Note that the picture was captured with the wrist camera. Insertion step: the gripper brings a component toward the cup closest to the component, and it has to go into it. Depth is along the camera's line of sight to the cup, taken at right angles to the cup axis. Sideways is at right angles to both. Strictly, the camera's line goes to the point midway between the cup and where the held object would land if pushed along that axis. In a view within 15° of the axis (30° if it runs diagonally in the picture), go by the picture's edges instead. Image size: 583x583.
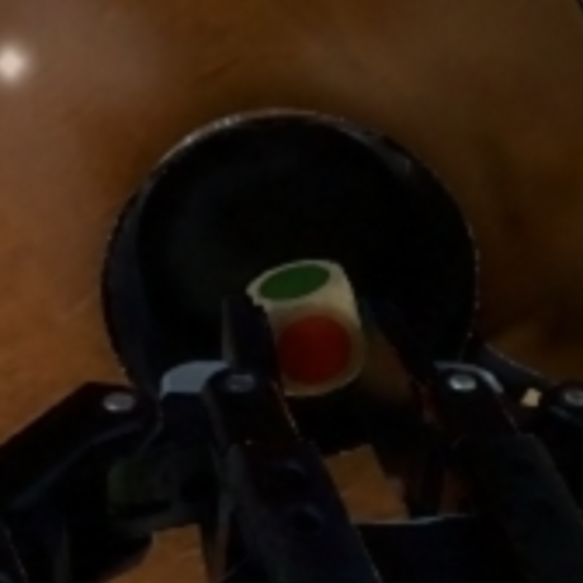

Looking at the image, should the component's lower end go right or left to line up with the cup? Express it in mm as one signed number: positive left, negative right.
0.1
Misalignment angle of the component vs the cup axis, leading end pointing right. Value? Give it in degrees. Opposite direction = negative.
1
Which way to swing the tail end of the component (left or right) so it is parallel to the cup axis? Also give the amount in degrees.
1° right
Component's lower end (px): (298, 305)
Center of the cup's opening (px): (295, 301)
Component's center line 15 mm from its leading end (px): (308, 336)
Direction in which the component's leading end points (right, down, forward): [0.01, -0.34, 0.94]
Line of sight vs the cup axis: 24°
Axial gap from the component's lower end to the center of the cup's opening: 1.8 mm
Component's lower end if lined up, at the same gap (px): (297, 304)
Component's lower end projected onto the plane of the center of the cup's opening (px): (297, 302)
